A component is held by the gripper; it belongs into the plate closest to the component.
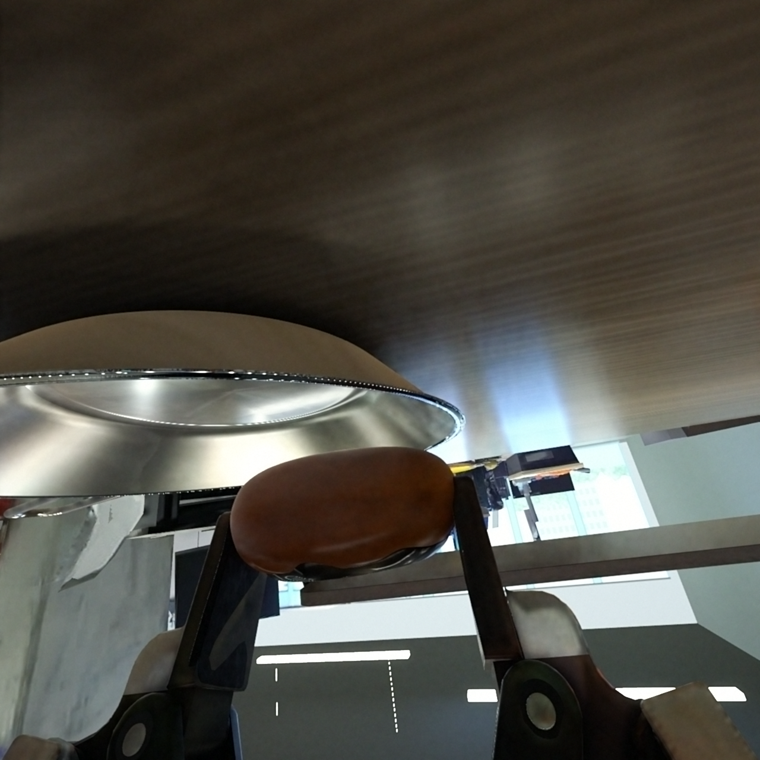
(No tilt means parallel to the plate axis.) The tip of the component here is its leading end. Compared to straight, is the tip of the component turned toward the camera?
No
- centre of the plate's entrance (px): x=226, y=464
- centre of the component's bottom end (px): x=346, y=465
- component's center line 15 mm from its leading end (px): x=351, y=518
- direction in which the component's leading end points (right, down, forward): [-0.14, -0.91, 0.39]
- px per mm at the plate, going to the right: 3.8
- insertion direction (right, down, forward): [-0.13, -0.93, 0.35]
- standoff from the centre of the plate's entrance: 0.004 m
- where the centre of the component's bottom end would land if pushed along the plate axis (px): x=345, y=451
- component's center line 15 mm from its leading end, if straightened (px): x=351, y=518
